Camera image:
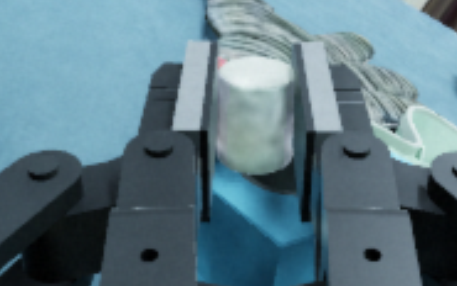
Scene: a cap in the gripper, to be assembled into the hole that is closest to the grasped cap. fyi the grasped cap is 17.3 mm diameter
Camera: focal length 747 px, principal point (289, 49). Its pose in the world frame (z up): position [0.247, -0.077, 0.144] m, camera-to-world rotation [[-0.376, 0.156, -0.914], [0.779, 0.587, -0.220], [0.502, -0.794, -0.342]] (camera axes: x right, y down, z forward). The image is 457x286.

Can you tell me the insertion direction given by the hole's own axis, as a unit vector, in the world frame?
[-0.03, 0.36, -0.93]
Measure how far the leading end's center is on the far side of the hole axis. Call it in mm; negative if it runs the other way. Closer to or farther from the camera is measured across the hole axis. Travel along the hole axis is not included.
-1
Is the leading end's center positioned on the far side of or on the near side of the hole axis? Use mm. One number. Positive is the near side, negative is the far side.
1
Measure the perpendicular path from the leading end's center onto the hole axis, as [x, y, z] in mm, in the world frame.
[-3.2, 6.3, 2.5]
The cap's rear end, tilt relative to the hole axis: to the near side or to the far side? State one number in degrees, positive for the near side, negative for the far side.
5.6
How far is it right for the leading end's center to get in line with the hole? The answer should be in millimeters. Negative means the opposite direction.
7
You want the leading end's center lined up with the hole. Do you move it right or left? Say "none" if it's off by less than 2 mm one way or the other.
right
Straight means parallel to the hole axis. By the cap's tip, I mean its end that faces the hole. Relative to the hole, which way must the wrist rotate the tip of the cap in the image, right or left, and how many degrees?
Left, 7.7 degrees
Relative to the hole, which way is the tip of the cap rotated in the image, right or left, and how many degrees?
Right, 7.7 degrees
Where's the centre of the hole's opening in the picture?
(284, 172)
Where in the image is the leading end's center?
(254, 156)
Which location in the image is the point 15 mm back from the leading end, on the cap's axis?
(256, 97)
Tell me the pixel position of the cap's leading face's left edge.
(217, 154)
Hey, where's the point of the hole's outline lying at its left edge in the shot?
(245, 165)
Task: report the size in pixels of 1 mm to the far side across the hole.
1.9
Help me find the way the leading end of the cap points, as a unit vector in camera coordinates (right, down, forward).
[-0.04, 0.93, 0.36]
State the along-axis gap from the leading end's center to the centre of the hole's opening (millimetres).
3
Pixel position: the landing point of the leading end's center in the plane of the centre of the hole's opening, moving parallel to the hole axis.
(252, 167)
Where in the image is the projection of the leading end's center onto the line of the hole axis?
(286, 161)
